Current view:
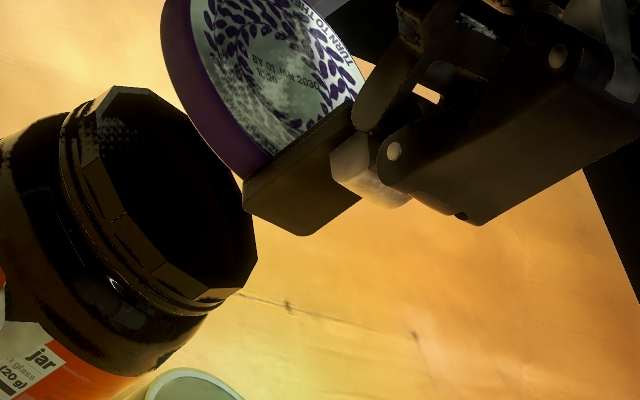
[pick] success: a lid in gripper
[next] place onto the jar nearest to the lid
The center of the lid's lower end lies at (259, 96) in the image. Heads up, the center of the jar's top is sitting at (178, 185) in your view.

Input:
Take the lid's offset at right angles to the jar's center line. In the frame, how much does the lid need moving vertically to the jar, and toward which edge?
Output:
7 mm, toward the bottom edge
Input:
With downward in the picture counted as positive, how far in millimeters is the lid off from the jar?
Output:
-7 mm
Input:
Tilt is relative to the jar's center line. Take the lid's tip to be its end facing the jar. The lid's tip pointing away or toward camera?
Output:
away
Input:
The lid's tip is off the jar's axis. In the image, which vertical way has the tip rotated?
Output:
Down
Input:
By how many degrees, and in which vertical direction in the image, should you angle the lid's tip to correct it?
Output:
2° up
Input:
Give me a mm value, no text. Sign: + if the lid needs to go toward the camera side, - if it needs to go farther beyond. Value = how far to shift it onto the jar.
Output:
-7
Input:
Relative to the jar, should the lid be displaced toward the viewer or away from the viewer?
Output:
Away from the viewer
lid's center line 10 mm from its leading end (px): (288, 74)
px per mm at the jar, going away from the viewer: 1.9
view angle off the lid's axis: 60 degrees
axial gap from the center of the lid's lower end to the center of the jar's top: 36 mm
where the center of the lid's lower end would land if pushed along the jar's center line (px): (151, 171)
